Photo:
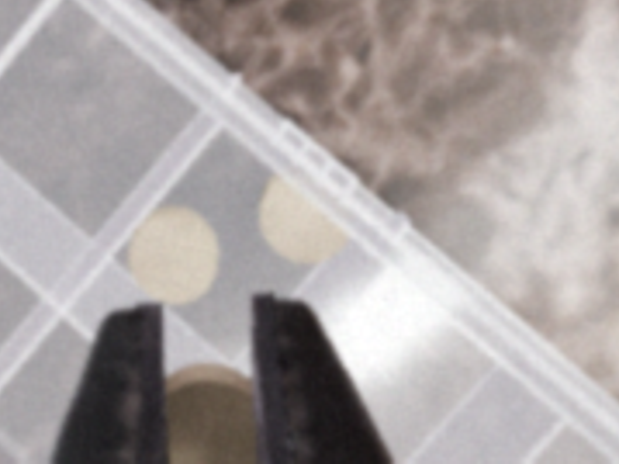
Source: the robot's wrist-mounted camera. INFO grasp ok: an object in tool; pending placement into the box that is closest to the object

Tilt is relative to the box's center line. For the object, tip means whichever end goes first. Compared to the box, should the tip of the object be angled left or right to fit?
Right.
